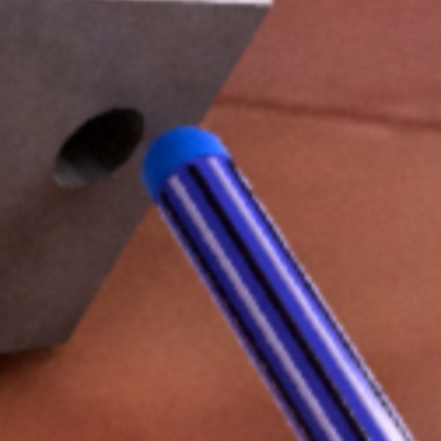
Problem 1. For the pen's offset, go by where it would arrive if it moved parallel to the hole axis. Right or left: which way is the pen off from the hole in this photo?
It's off to the right.
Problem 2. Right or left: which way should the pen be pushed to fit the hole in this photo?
It should be pushed to the left.
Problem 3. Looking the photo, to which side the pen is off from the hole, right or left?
Right
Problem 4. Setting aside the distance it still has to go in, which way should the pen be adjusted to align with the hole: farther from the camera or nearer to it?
Nearer
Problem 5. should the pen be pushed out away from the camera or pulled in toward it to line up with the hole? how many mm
pulled in toward the camera, 1.7 mm
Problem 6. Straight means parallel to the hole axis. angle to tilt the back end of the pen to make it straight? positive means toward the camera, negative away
-5.2°
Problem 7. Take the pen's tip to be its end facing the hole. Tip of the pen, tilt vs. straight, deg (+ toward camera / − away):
-5.2°
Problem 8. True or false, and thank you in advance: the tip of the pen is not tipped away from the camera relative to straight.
False
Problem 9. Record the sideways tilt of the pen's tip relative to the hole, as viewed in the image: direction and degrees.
Right, 8.6°
